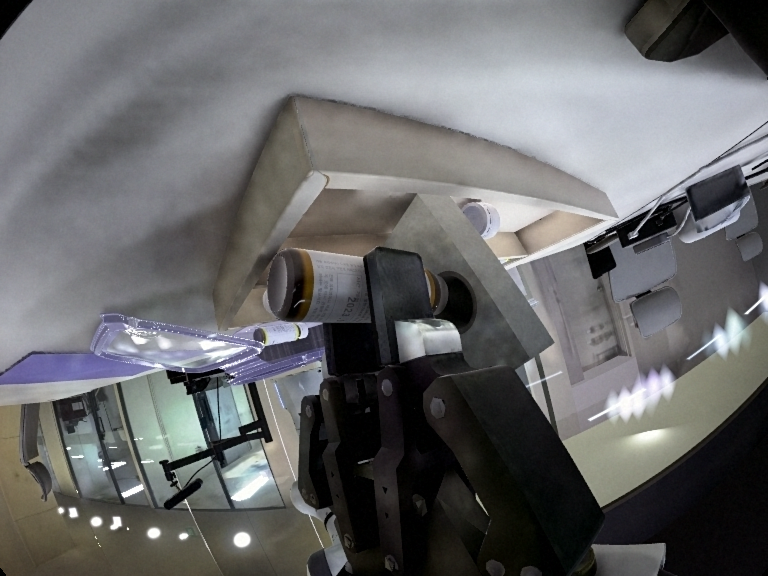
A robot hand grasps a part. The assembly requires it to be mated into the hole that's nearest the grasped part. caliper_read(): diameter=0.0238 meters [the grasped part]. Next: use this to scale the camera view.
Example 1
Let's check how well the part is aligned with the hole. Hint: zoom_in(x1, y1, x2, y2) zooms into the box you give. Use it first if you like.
zoom_in(190, 120, 540, 470)
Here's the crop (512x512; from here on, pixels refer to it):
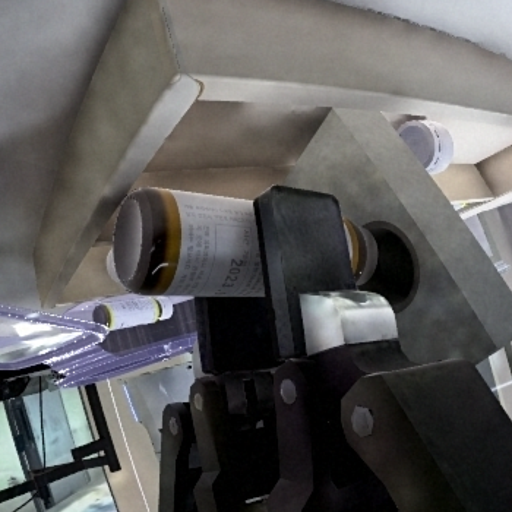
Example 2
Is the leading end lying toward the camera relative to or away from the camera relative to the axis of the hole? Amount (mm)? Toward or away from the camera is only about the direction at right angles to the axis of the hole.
4 mm away
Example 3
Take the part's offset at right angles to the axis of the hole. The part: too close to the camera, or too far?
Too far
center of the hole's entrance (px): x=380, y=268
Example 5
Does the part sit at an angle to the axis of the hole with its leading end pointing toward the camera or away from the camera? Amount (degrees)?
2° away
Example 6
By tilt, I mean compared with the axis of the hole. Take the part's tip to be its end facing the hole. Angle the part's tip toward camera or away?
toward
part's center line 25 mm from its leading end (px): x=291, y=251
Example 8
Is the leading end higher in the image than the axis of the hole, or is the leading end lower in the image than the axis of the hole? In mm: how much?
5 mm higher
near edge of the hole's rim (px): x=412, y=261
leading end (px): x=355, y=255
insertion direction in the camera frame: [0.78, -0.13, 0.61]
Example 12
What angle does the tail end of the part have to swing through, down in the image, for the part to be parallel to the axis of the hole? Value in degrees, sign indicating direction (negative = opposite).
11
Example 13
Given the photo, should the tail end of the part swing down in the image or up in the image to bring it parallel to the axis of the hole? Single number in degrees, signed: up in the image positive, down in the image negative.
-11
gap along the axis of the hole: 5 mm
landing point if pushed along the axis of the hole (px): x=367, y=253
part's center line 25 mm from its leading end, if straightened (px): x=291, y=269
